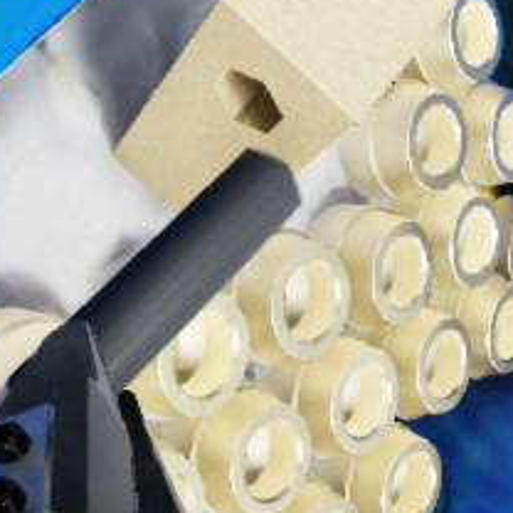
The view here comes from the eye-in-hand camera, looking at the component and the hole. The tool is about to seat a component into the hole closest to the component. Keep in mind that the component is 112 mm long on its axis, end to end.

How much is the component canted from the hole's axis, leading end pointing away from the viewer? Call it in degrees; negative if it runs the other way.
1

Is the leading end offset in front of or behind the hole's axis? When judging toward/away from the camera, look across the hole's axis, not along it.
in front

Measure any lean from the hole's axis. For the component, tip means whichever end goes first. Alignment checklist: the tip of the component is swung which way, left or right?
right

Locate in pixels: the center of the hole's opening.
(247, 101)

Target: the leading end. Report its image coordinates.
(272, 177)

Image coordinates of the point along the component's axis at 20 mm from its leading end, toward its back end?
(207, 242)

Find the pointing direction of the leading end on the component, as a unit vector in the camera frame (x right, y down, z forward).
[0.66, -0.62, 0.42]

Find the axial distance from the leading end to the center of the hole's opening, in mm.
15.8

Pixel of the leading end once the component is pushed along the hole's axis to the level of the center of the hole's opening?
(315, 126)

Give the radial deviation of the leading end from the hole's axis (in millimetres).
16.5
